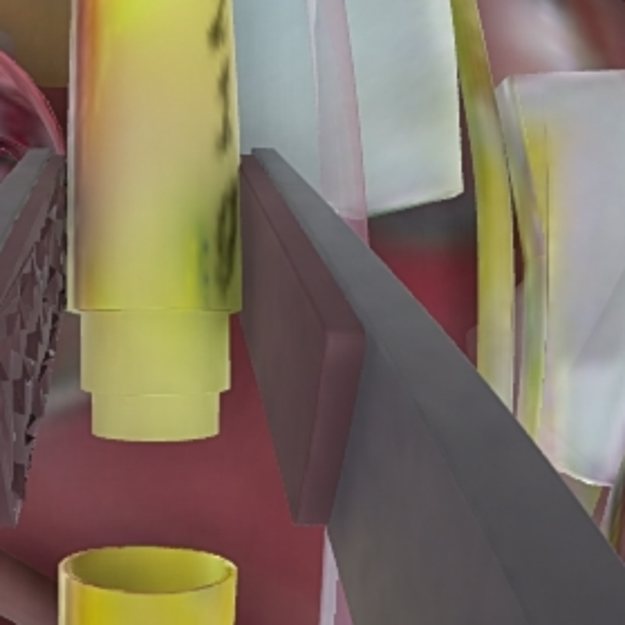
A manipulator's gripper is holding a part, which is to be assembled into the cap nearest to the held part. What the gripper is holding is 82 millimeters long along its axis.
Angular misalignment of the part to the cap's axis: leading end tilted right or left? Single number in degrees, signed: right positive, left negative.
1
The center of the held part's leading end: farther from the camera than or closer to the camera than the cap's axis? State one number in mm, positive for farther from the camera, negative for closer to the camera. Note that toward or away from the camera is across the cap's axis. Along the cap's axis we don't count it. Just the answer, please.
2.0
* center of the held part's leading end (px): (155, 432)
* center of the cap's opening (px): (148, 568)
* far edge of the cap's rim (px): (149, 548)
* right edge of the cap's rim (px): (226, 569)
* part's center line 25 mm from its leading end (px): (154, 248)
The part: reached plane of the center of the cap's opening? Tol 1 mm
no
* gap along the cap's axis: 18.8 mm
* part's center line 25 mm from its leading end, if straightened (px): (158, 250)
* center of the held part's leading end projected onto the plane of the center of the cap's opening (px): (151, 564)
